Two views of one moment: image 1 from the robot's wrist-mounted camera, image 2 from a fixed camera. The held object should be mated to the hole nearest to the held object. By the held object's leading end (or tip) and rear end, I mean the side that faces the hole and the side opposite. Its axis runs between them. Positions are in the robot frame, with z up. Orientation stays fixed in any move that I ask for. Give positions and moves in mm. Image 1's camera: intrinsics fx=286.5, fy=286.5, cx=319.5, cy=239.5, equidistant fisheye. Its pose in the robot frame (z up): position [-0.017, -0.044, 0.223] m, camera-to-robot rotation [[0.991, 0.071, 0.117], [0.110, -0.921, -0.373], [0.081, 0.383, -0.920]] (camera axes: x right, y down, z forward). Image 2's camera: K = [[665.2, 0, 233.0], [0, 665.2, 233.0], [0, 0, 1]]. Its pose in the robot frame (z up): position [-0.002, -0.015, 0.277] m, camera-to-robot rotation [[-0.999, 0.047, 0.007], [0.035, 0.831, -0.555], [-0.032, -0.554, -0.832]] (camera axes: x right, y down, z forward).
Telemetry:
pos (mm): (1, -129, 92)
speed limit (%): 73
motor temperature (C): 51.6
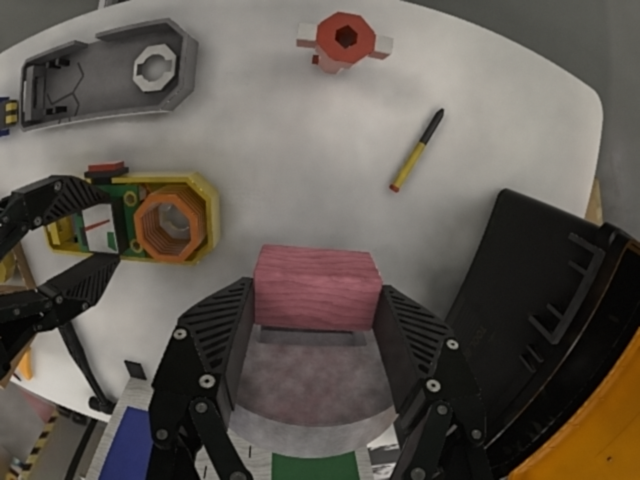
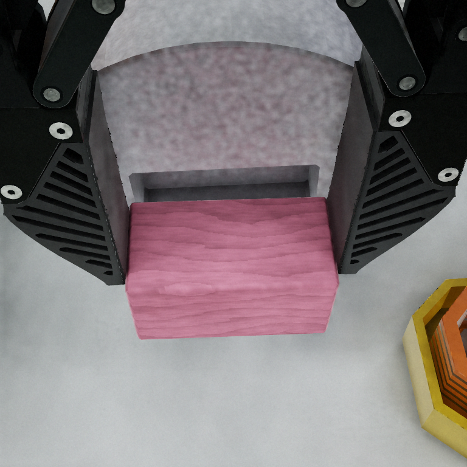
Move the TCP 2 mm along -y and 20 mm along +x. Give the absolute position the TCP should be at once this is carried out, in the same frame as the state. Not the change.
(21, -131, 92)
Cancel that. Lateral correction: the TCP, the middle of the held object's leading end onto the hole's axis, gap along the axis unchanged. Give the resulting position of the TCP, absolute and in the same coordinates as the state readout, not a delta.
(2, -129, 88)
